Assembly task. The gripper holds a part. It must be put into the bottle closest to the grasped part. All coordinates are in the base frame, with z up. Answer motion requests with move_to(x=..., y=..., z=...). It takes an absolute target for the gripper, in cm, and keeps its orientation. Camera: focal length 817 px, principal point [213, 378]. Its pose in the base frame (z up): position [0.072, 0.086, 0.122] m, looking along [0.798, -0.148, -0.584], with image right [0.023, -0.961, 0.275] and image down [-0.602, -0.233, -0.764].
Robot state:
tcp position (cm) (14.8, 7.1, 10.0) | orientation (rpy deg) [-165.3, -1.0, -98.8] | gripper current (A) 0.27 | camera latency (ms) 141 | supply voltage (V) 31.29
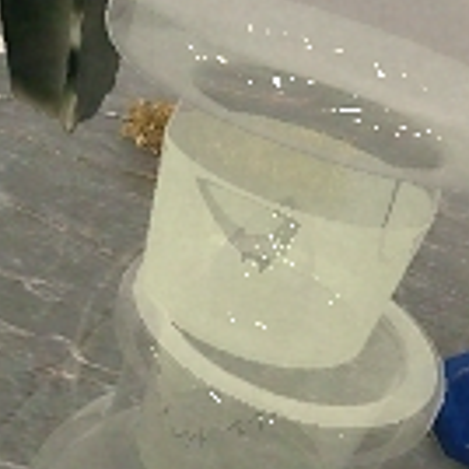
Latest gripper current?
0.27 A

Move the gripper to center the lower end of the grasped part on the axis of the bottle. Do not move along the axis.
move_to(x=15.0, y=6.7, z=10.0)
